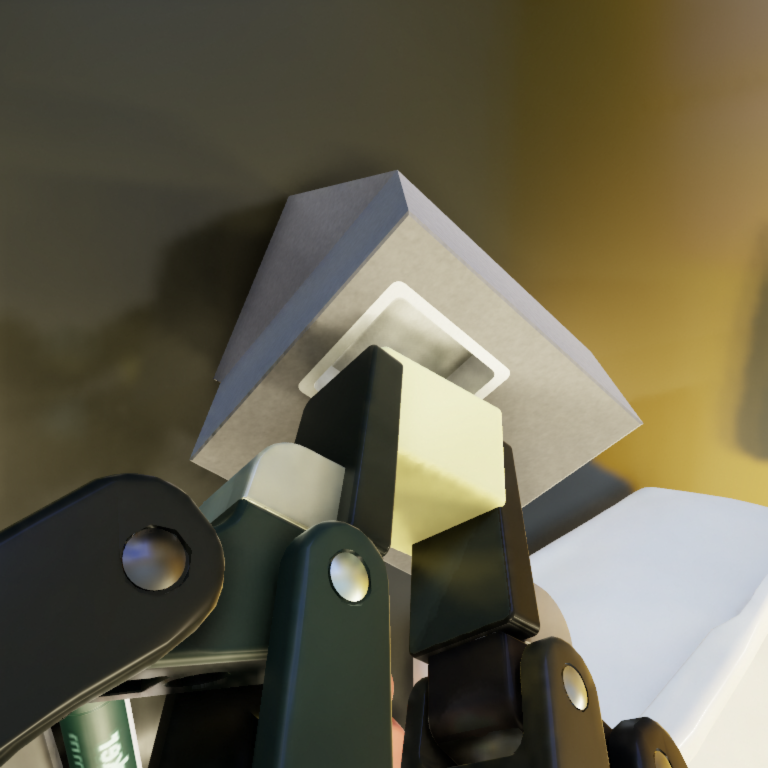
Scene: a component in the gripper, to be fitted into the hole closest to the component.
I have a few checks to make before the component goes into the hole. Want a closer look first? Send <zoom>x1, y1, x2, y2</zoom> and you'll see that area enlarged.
<zoom>250, 160, 630, 540</zoom>
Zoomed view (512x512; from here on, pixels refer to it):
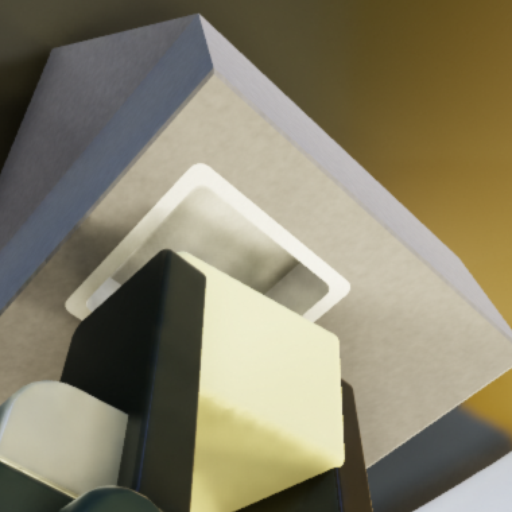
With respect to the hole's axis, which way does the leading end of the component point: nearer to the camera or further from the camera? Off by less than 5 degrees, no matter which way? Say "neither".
nearer
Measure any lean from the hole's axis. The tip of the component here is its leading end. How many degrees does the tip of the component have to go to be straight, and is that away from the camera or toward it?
9°, away from the camera
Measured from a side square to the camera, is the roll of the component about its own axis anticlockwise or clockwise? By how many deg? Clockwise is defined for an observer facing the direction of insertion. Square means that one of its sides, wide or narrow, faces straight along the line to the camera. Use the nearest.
28 degrees clockwise
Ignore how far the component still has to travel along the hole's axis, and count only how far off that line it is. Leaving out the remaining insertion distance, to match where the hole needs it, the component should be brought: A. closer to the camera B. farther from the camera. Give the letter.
A
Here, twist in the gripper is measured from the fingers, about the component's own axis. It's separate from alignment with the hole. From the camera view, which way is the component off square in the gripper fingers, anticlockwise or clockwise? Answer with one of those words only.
anticlockwise
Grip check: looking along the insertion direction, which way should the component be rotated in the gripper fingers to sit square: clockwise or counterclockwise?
Clockwise
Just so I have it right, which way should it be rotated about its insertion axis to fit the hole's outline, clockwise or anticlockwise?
Clockwise
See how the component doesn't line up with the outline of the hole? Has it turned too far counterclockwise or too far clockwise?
counterclockwise
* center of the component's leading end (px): [211, 342]
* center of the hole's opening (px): [207, 297]
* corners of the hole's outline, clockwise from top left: [200, 180], [333, 288], [214, 391], [82, 305]
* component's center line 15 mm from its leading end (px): [200, 423]
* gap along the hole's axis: 8 mm
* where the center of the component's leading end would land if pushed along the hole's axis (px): [207, 312]
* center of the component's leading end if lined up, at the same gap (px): [211, 327]
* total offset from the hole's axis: 3 mm
